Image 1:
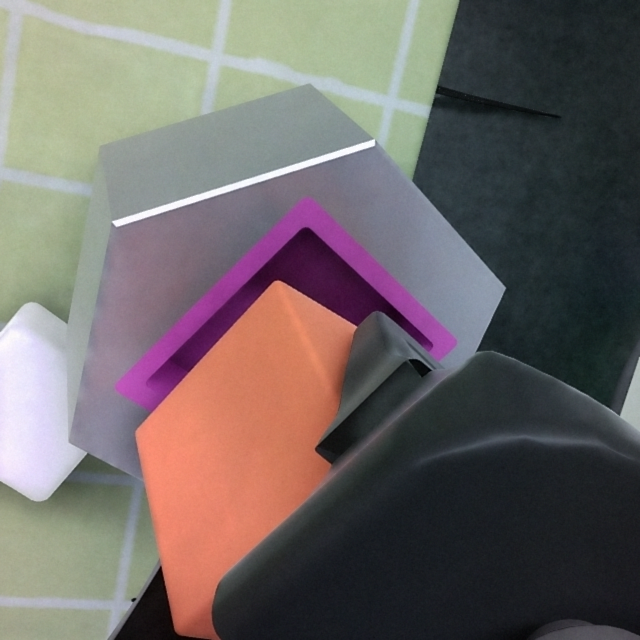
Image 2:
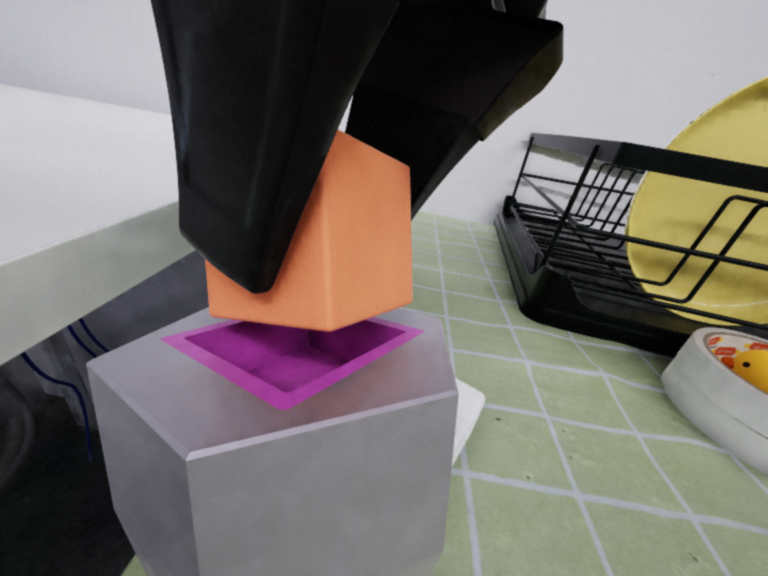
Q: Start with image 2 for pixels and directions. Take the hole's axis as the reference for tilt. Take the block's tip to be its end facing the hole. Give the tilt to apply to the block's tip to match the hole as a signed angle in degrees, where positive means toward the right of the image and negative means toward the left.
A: -2°
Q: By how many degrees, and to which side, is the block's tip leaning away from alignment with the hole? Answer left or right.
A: 2 degrees, right
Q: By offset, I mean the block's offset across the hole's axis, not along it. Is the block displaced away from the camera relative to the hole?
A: Yes
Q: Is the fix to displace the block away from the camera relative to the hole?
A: No
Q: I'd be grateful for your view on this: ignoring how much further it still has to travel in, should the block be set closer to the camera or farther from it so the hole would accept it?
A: closer
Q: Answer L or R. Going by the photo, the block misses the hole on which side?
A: R
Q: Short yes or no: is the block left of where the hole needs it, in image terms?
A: No
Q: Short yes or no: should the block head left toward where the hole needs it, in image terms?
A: Yes
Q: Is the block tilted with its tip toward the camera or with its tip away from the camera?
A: It's tilted 8° with its tip toward the camera.
